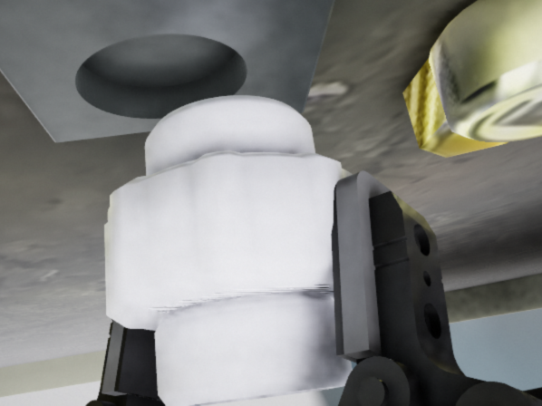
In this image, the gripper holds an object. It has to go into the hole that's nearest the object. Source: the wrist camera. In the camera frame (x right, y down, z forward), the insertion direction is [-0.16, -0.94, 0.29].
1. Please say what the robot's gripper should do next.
Tilt the object's tail end 2.2° right and 3.6° farther from the camera, pivoting on its leading end. Move the object 15 mm left. Then push it straight in.

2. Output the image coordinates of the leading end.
x=228, y=134

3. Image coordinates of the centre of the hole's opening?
x=163, y=81

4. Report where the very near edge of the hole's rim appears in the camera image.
x=152, y=34

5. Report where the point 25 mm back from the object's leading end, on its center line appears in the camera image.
x=238, y=225

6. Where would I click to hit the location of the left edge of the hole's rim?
x=77, y=91

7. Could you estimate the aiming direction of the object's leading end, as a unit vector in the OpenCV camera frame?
[-0.12, -0.93, 0.35]

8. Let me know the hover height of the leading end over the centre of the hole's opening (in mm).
17

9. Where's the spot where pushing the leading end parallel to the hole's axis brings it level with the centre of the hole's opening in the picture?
x=219, y=76

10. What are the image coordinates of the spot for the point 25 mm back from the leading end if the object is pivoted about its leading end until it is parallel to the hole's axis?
x=242, y=226
